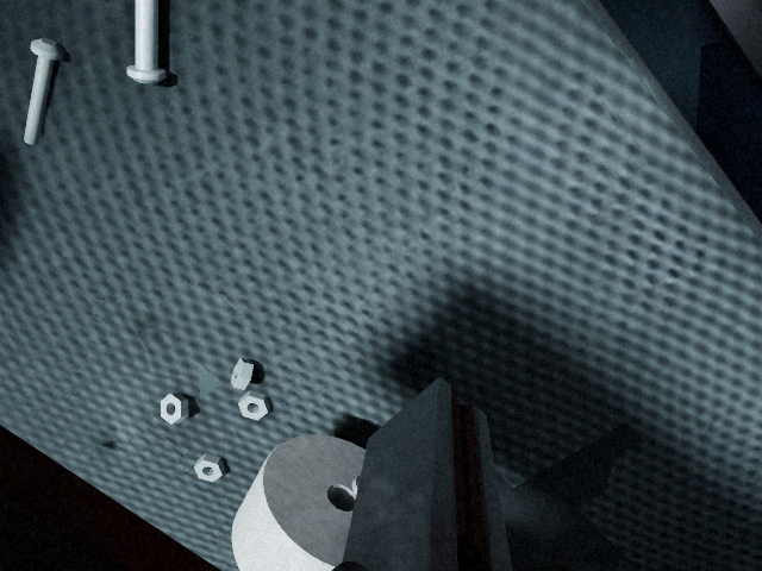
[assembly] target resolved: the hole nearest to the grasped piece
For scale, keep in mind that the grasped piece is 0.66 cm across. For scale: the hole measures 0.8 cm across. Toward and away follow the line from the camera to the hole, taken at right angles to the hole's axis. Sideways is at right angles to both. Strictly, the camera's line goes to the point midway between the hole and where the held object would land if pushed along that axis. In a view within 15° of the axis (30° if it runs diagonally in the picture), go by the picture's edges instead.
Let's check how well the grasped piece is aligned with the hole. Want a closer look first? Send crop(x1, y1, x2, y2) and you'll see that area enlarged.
crop(280, 430, 400, 550)
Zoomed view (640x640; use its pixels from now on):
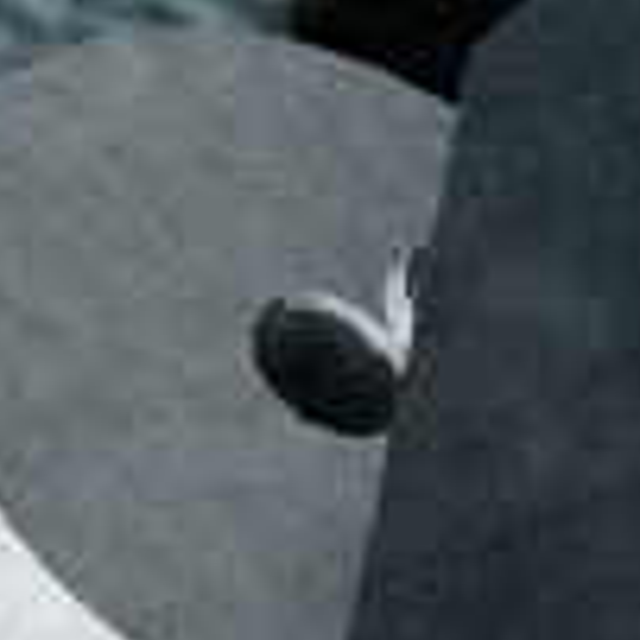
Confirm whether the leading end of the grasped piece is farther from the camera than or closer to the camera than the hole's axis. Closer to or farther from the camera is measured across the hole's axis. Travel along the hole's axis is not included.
farther
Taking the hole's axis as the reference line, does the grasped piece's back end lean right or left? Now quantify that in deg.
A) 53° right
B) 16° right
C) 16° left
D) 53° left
B
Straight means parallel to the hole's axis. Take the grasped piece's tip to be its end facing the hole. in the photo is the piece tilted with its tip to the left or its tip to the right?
left
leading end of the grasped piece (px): [421, 339]
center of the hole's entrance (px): [333, 363]
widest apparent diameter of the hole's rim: 180 px
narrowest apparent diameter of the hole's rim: 122 px
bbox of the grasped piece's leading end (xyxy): [366, 274, 474, 406]
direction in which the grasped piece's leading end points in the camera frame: [-0.67, 0.63, 0.39]
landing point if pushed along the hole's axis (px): [408, 359]
